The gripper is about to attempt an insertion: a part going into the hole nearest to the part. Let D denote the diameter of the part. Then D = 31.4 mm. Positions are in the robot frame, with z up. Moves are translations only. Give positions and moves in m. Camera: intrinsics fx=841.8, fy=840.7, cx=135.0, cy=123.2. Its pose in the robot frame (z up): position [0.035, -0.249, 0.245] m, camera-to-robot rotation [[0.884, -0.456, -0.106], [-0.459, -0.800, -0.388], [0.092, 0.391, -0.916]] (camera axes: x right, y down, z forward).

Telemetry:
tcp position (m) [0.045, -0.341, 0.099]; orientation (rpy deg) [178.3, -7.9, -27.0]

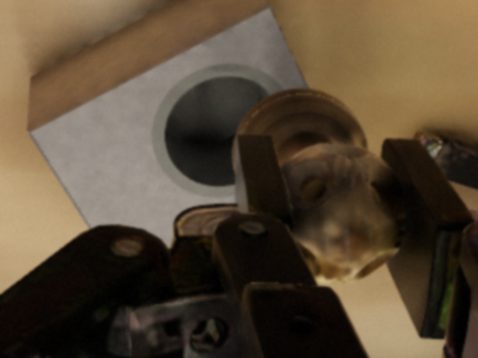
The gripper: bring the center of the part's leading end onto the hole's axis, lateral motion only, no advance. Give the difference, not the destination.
[-0.014, 0.001, 0.000]
